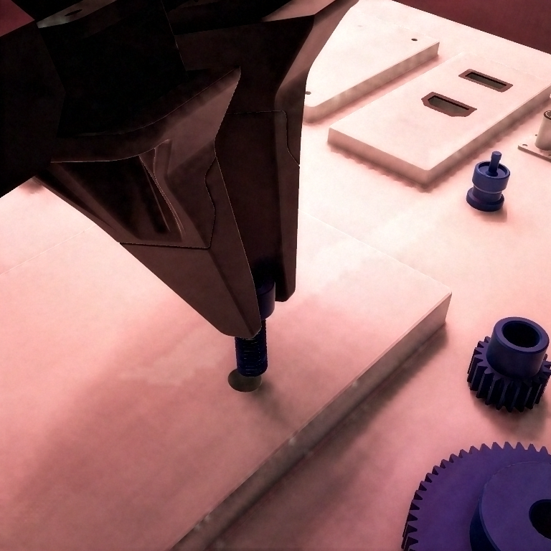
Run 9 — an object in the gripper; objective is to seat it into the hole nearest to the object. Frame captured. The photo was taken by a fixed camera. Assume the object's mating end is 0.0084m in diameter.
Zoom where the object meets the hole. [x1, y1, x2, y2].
[200, 310, 300, 410]
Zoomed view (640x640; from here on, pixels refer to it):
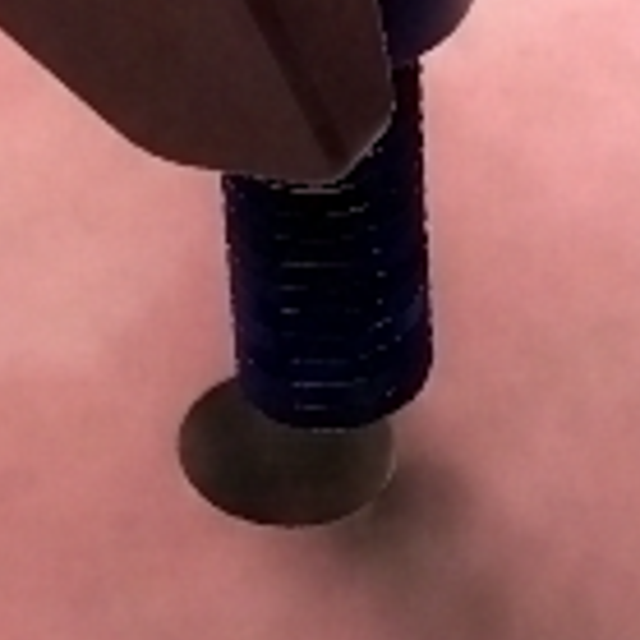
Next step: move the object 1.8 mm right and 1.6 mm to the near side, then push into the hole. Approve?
No. That move goes the wrong way. Tilt the object's rear end 4° right and 3° to the near side, pivoting on its lower end. Shift the object 1.8 mm left and 1.6 mm to the near side. Then slide it straight in.
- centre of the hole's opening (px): [286, 445]
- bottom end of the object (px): [334, 371]
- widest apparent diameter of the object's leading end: 198 px
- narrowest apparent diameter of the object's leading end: 131 px
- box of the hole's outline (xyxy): [179, 368, 392, 524]
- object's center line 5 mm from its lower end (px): [332, 281]
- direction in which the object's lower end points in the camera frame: [0.00, 0.81, 0.58]
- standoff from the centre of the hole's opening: 2.9 mm
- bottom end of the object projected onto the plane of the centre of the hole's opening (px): [331, 420]
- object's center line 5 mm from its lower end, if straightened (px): [340, 285]
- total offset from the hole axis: 2.4 mm
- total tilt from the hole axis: 5°
